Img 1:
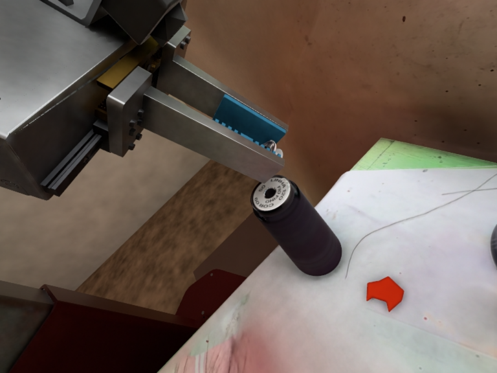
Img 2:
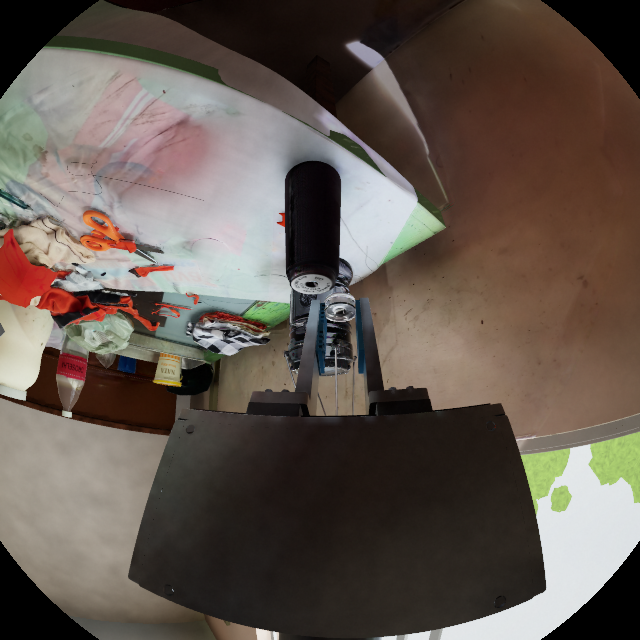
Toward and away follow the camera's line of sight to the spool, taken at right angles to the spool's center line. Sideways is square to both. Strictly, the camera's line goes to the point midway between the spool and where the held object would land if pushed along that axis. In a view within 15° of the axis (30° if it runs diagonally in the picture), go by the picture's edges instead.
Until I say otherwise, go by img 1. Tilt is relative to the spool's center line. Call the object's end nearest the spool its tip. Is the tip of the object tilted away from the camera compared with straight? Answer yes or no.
no
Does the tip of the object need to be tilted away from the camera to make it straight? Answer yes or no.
yes
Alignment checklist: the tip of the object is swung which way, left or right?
right
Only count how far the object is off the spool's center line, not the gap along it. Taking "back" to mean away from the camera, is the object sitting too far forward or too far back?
too far back
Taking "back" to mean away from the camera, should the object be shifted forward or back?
forward
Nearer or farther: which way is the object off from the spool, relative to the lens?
Farther
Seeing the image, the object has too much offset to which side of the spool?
The right
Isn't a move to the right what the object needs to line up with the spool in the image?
No
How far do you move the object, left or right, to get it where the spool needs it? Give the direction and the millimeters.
14 mm left
